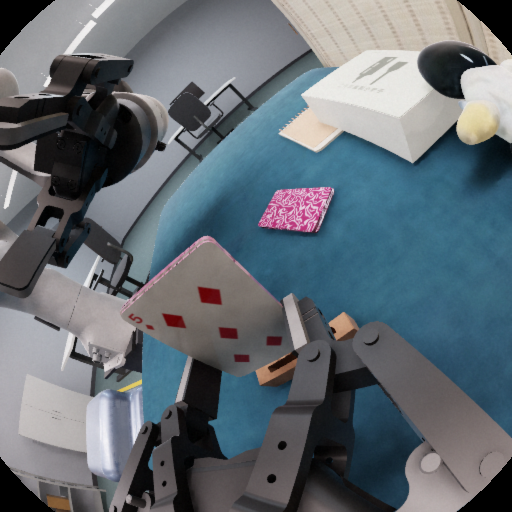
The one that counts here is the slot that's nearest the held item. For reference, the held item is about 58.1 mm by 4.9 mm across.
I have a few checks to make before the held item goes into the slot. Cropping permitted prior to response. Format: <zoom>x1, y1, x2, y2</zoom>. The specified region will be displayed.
<zoom>110, 190, 400, 480</zoom>
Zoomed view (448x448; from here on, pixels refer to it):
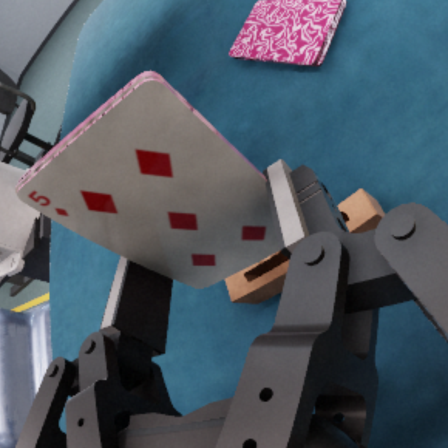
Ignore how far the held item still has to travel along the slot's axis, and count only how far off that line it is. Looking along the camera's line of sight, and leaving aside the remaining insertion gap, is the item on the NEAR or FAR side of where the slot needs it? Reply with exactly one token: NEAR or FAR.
FAR
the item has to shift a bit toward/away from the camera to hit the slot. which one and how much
toward, 1.6 mm
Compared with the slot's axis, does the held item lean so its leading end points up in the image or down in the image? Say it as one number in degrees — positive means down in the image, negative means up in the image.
10
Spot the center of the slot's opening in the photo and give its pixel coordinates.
(293, 250)
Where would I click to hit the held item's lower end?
(254, 258)
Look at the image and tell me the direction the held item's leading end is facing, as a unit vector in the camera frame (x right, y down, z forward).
[0.57, 0.61, 0.55]
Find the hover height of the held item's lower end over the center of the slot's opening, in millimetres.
25.2
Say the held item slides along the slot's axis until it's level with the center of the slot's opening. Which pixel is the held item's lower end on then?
(286, 265)
